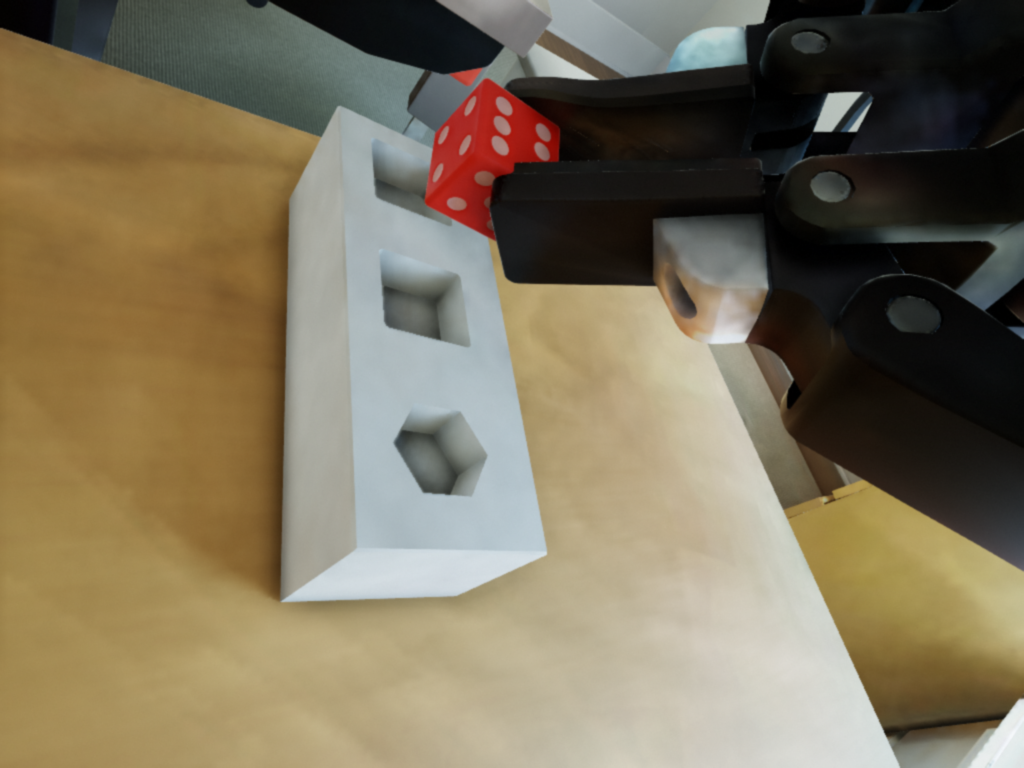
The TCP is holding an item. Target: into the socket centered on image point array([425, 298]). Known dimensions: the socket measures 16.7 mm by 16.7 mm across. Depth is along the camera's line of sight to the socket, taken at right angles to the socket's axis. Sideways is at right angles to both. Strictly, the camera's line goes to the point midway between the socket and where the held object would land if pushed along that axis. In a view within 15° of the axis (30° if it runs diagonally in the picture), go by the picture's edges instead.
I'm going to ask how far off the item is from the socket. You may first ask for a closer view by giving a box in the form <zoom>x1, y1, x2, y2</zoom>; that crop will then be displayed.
<zoom>290, 30, 680, 420</zoom>
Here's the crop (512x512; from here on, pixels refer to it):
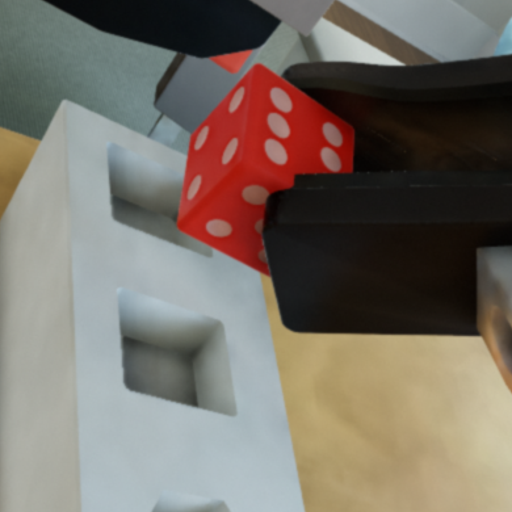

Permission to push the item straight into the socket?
Not yet. Swing the item's top 7.0 degrees to the left and 11.1 degrees further from the camera, pivoting on its lower end. Twist it 6.7 degrees anticlockwise, as seen from its top. Shift the item 6.3 mm to the right and 9.0 mm nearer to the camera. Then push it straight in.

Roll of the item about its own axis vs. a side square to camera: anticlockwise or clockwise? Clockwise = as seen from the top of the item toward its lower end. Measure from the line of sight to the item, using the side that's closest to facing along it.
Anticlockwise

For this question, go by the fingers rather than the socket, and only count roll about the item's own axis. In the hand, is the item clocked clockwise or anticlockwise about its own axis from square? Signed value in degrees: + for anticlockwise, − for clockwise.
1.0

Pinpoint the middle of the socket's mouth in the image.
(177, 352)

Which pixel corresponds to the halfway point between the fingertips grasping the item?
(284, 202)

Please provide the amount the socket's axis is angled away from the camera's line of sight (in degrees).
48.8 degrees

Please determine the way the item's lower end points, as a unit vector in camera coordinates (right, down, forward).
[-0.61, 0.26, 0.75]

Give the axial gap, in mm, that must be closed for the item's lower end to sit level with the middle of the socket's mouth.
16.3 mm

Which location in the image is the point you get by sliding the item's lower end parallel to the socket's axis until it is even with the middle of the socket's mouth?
(169, 289)

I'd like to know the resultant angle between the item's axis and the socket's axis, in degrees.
13.1 degrees
